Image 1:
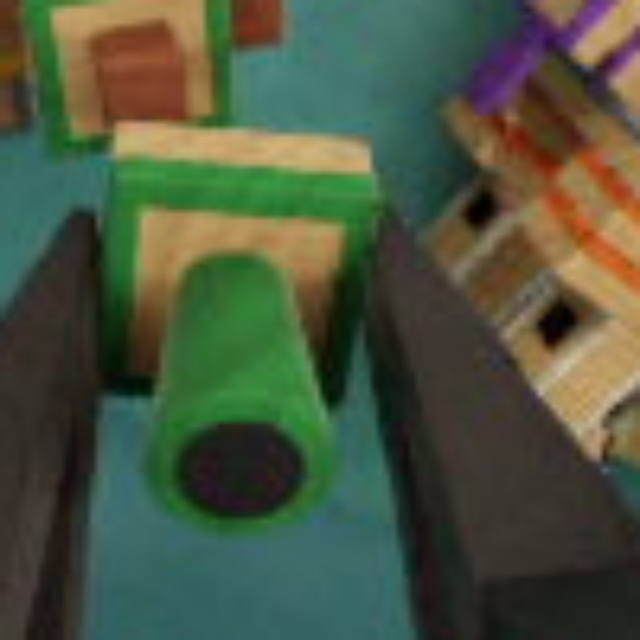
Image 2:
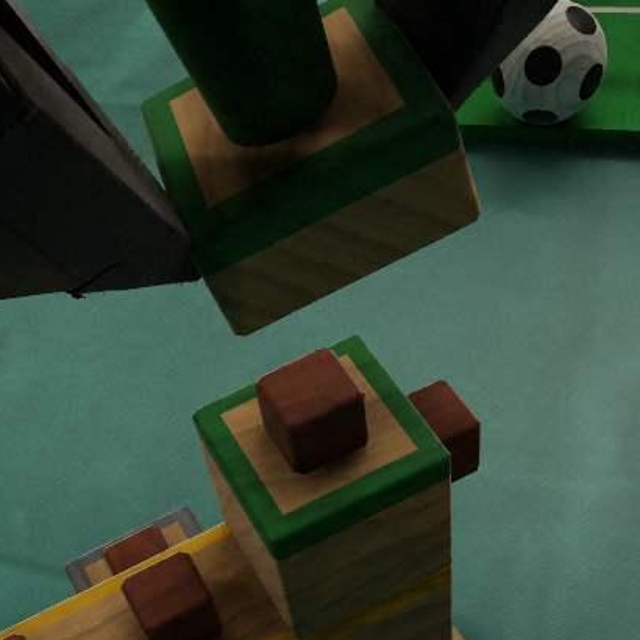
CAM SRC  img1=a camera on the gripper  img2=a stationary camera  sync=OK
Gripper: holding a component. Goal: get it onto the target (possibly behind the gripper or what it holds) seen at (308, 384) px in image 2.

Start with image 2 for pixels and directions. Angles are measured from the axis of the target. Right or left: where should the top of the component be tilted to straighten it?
right

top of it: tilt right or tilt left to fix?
right

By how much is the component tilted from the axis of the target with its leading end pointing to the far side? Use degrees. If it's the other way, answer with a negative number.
-3

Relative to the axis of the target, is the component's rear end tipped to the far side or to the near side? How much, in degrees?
Far side, 3 deg

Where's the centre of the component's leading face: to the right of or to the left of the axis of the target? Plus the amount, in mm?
Right, 5.6 mm

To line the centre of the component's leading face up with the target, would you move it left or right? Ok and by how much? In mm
Left, 5.6 mm

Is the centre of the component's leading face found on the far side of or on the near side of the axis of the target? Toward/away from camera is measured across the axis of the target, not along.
Near side

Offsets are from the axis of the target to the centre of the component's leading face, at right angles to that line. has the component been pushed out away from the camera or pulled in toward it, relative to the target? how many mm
pulled in toward the camera, 1.6 mm

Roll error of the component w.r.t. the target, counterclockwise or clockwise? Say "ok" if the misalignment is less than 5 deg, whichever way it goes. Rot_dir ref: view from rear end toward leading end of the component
Clockwise

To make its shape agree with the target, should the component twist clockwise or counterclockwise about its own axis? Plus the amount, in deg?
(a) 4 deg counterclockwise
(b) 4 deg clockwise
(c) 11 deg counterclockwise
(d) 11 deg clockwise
c

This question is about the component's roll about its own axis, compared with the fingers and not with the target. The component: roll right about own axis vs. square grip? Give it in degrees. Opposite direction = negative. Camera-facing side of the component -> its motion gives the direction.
-9
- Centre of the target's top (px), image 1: (146, 97)
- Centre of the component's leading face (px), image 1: (228, 237)
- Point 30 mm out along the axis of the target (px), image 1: (186, 209)
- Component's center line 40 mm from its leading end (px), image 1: (237, 427)
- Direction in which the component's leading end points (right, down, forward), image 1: [0.02, -0.44, 0.90]
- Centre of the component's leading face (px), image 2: (324, 210)
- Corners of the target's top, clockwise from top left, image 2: (252, 375), (326, 340), (365, 393), (289, 430)
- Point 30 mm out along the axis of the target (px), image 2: (281, 228)
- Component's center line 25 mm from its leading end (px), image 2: (248, 31)
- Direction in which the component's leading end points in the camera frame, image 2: [0.38, 0.50, 0.78]
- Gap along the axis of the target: 32.9 mm
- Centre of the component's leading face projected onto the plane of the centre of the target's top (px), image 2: (346, 385)
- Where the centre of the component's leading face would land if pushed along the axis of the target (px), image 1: (179, 112)

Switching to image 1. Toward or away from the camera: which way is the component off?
Away from the camera

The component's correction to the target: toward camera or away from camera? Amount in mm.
Toward camera, 4.4 mm.
